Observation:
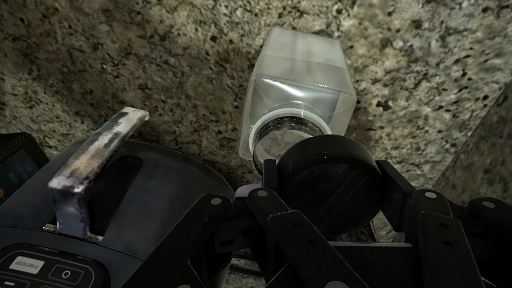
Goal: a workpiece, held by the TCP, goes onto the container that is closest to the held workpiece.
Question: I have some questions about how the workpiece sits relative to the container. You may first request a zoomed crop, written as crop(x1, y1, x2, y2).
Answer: crop(230, 30, 470, 270)
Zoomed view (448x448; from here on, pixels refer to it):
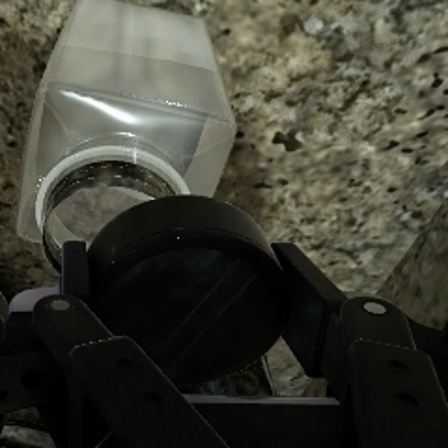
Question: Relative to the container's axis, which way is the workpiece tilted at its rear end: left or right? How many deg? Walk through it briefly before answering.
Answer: Leading end at [174, 272]
10 mm back along its center line: [180, 295]
If it were straight, that would be at [176, 296]
The difference has a component of 4.0 px right
At about 3.66 px/mm, that's 4.0 / 3.66 = 1.1 mm
Its rear end leans asin(1.1 / 10) = 6° that way, so its leading end points left
Answer: right, 6°
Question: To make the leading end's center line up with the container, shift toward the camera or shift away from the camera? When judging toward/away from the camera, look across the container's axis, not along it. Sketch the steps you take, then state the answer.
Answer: Leading end at [174, 272], container at [110, 244]
Gap along the axis ≈ 18.1 mm
Pushed straight on, it lands at [172, 235]
Its miss has a component of 10.0 px toward the camera
Scale that way ≈ 2.42 px/mm
Offset = 10.0 / 2.42 = 4.1 mm
Answer: away
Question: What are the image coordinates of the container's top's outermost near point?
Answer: [109, 181]
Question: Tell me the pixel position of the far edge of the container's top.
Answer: [112, 298]
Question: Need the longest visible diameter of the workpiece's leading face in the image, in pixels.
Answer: 189 px
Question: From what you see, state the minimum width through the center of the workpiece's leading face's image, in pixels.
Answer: 144 px
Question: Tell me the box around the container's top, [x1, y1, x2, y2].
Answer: [38, 182, 186, 298]
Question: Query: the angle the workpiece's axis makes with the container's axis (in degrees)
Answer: 7°
